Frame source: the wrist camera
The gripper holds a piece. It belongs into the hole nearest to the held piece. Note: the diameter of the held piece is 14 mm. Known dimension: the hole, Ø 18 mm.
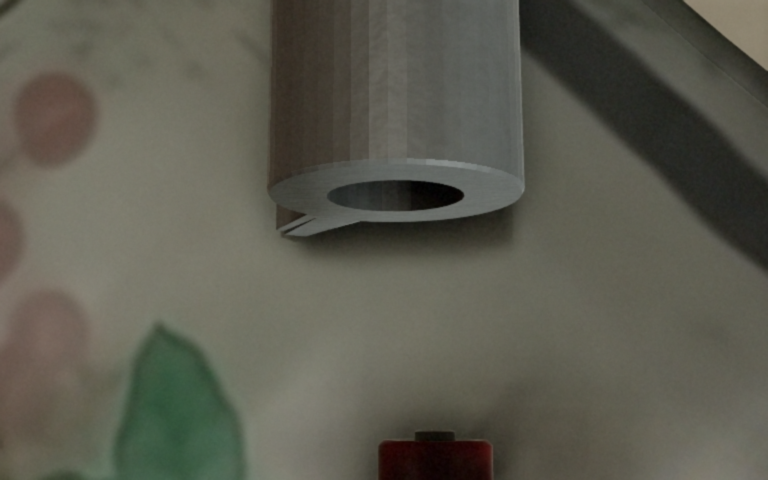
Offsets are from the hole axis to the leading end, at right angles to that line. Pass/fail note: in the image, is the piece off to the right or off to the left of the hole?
Off to the right
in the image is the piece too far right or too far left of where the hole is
too far right
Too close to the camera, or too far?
Too close.
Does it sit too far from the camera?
No.
